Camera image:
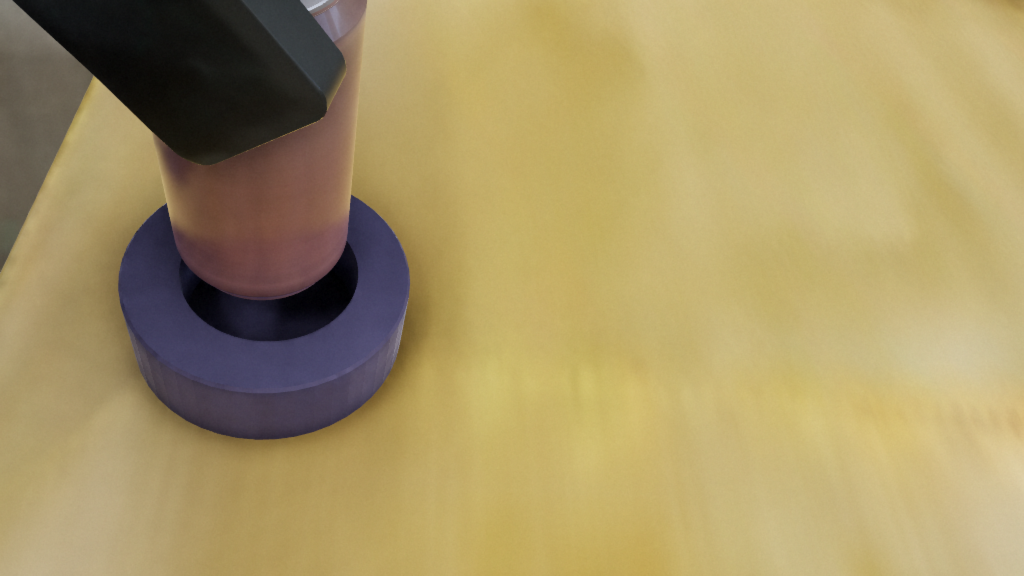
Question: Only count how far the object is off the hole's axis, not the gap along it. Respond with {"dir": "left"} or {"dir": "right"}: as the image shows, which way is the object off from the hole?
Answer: {"dir": "left"}
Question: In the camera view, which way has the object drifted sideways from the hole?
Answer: To the left
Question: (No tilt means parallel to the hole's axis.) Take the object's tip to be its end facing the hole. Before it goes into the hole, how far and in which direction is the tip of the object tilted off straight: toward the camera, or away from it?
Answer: 4° away from the camera
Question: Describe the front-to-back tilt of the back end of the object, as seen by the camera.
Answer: Leaning toward the camera
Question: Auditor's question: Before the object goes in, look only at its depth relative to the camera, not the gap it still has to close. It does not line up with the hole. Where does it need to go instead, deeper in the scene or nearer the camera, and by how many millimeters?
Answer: Nearer the camera, 5 mm
